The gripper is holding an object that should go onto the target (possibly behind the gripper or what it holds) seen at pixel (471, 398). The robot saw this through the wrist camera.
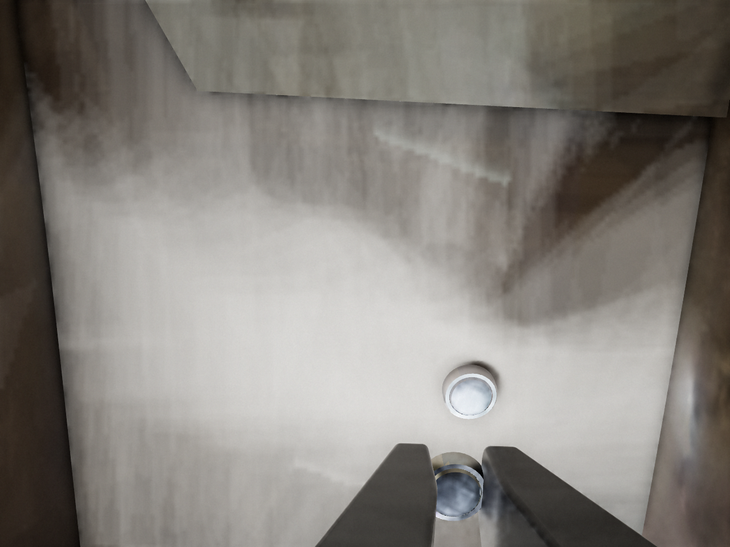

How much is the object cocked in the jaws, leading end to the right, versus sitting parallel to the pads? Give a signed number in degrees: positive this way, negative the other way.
0

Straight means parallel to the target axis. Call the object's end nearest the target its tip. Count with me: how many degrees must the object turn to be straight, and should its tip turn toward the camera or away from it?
4 degrees, toward the camera.

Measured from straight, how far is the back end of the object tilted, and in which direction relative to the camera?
4°, toward the camera

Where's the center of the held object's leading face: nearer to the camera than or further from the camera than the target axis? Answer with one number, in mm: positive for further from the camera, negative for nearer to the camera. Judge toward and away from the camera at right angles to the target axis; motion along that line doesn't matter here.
-2.9

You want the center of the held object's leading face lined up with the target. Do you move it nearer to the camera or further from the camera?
further

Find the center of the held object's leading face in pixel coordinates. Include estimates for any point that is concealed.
[452, 480]

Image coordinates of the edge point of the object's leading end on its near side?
[444, 451]

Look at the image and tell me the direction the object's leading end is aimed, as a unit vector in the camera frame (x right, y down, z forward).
[0.00, -0.28, 0.96]

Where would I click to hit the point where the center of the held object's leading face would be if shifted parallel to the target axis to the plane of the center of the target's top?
[433, 391]
